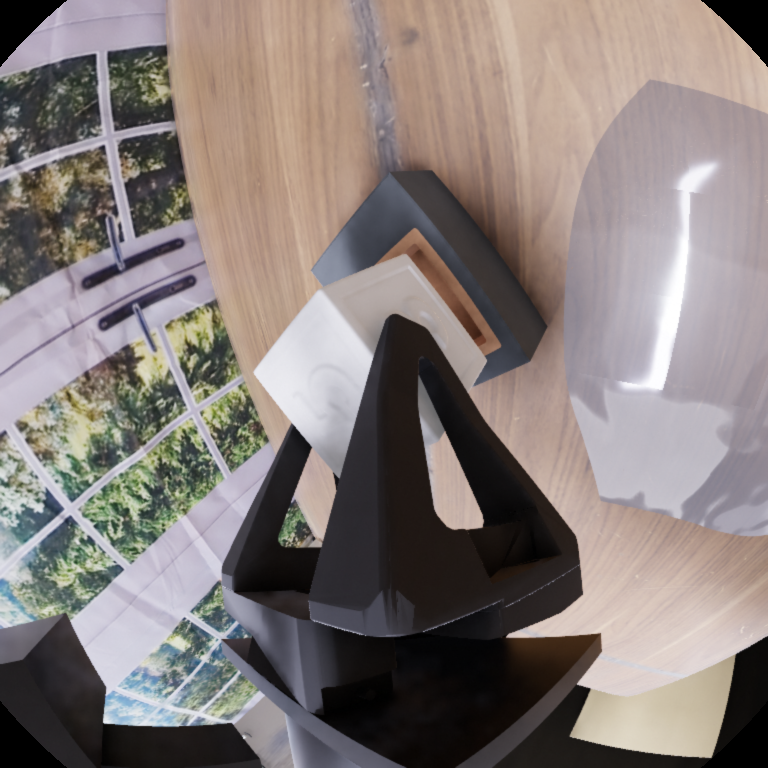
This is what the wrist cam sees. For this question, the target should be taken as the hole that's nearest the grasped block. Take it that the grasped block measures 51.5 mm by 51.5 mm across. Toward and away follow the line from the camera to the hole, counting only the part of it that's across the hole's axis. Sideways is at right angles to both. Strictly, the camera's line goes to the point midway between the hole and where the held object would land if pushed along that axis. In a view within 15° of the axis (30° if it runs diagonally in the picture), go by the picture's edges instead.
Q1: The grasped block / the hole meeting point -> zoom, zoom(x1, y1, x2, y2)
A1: zoom(270, 100, 640, 470)
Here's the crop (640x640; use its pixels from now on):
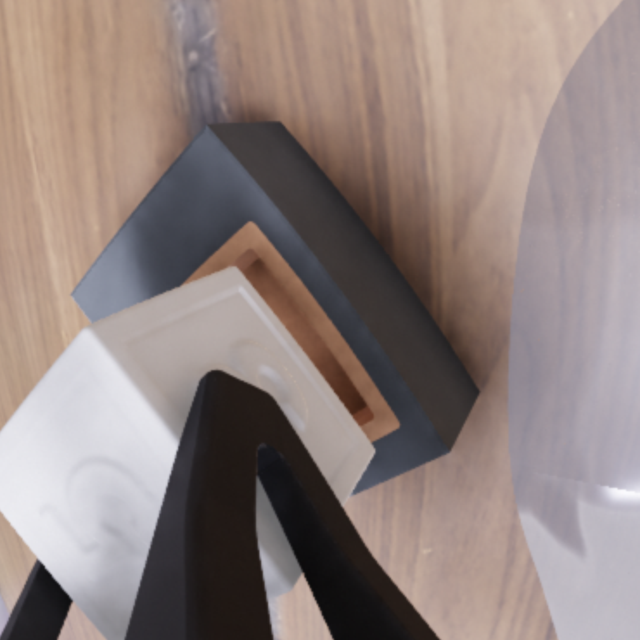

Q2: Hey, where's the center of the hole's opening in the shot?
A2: (248, 379)

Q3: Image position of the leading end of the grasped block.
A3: (232, 412)

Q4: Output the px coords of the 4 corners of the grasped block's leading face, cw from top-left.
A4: (111, 383), (236, 263), (378, 449), (228, 532)

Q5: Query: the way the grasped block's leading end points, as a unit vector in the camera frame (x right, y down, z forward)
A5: [0.49, -0.48, 0.73]

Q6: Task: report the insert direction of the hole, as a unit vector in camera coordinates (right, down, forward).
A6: [0.57, -0.51, 0.65]

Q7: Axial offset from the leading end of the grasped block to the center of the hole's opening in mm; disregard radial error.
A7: 31 mm

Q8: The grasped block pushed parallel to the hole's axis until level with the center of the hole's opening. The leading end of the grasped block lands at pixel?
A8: (291, 365)

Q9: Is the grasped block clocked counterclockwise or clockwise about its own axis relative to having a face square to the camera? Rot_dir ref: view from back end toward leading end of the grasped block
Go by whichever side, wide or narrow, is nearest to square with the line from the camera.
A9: Clockwise

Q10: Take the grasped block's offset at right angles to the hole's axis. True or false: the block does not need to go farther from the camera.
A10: False

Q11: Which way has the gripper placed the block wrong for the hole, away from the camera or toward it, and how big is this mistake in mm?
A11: Toward the camera, 15 mm.

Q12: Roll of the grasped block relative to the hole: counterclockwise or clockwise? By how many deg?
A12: 1° counterclockwise

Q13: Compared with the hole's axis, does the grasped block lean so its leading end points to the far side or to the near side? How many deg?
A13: 6° to the far side

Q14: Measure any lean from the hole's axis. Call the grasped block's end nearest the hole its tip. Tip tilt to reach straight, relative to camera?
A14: 6° toward the camera.
